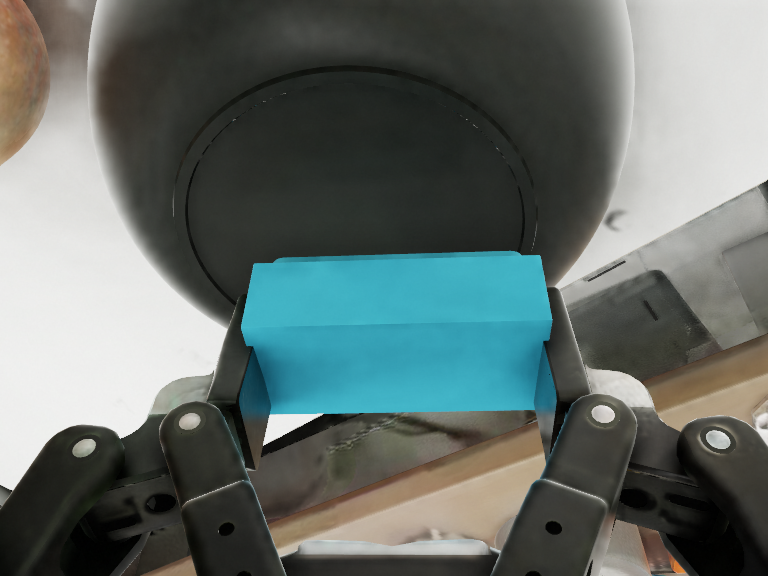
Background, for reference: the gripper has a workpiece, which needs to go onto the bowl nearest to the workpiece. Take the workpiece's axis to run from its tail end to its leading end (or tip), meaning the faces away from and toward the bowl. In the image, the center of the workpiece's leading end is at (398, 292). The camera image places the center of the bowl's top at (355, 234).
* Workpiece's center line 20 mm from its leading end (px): (398, 357)
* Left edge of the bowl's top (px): (166, 228)
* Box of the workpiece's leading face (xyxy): [269, 249, 524, 331]
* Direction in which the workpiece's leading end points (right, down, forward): [0.02, -0.72, 0.69]
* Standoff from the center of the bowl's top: 22.5 mm
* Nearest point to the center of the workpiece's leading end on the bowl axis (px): (351, 293)
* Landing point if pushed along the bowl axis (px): (398, 233)
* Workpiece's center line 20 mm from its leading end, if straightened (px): (398, 355)

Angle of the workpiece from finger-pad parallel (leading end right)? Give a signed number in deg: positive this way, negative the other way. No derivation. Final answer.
0

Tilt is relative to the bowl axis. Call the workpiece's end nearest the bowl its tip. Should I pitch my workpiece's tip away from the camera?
Yes.

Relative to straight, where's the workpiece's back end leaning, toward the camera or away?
It's leaning away from the camera.

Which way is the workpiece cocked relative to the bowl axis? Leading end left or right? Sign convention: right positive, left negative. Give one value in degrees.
0

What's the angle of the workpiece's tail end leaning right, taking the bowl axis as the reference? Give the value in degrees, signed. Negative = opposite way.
0

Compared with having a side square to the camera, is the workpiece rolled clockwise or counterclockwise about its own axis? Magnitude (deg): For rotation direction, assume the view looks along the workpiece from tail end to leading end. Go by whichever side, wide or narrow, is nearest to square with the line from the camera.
Counterclockwise, 3 degrees
